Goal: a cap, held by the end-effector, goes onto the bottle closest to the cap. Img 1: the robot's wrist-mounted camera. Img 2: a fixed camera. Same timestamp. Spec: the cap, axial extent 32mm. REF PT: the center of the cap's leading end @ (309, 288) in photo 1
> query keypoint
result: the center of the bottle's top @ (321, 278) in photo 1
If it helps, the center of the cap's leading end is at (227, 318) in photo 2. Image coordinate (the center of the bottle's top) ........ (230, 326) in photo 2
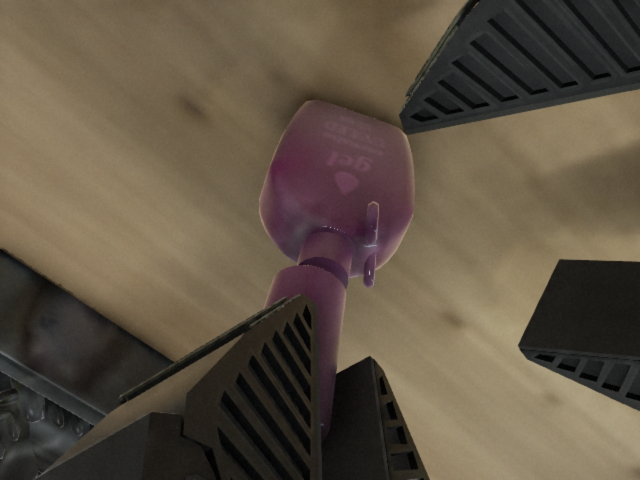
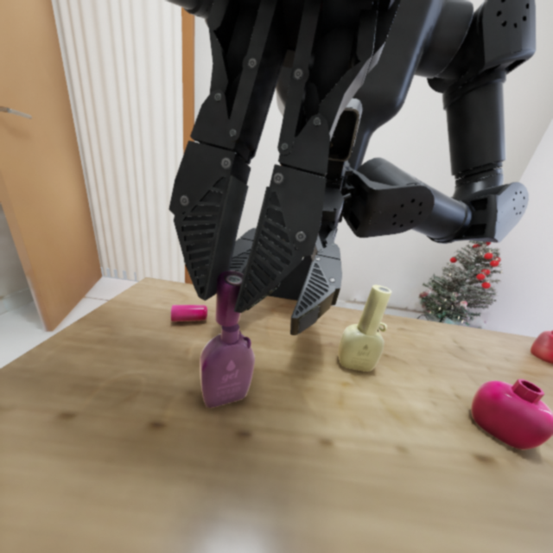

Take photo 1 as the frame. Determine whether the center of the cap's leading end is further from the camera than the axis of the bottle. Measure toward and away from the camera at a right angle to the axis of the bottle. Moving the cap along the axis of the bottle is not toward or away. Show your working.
Photo 1: leading end at (309, 288), bottle at (321, 278)
Photo 2: leading end at (227, 318), bottle at (230, 326)
Let g be the gap along the axis, d the offset away from photo 1's camera, and s the offset to the right in photo 1
s ≈ -2.0 mm
In photo 1 it looks 2.5 mm out along the axis: 0.66 g + 0.75 d + 0.01 s = 2.5
In photo 2 it looks 4.9 mm out along the axis: 0.8 g - 0.54 d + 0.24 s = 4.9
Solving: g = 5.6 mm, d = -1.6 mm
Answer: No
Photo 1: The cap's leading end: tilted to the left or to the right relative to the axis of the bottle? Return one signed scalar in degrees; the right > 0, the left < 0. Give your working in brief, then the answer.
Leading end at (309, 288)
10 mm back along its center line: (300, 328)
If it were straight, that would be at (302, 322)
The difference has a component of 0.5 px to the left
At about 5.23 px/mm, that's 0.5 / 5.23 = 0.1 mm
Its tail end leans asin(0.1 / 10) = 1° that way, so its leading end points to the right
Answer: 1
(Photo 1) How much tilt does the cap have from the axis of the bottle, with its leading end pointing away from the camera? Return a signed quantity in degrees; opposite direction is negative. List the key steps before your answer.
Leading end at (309, 288)
10 mm back along its center line: (300, 328)
If it were straight, that would be at (302, 322)
The difference has a component of 5.8 px further from the camera
At about 3.71 px/mm, that's 5.8 / 3.71 = 1.6 mm
Its tail end leans asin(1.6 / 10) = 9° that way, so its leading end points nearer to the camera
Answer: -9
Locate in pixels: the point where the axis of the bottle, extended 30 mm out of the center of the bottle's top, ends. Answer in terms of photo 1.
(299, 388)
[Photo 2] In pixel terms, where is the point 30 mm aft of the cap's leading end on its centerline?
(233, 279)
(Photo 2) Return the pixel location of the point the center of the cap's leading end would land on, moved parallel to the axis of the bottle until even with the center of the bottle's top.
(226, 325)
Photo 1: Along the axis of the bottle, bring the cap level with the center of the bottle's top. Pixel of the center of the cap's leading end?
(313, 270)
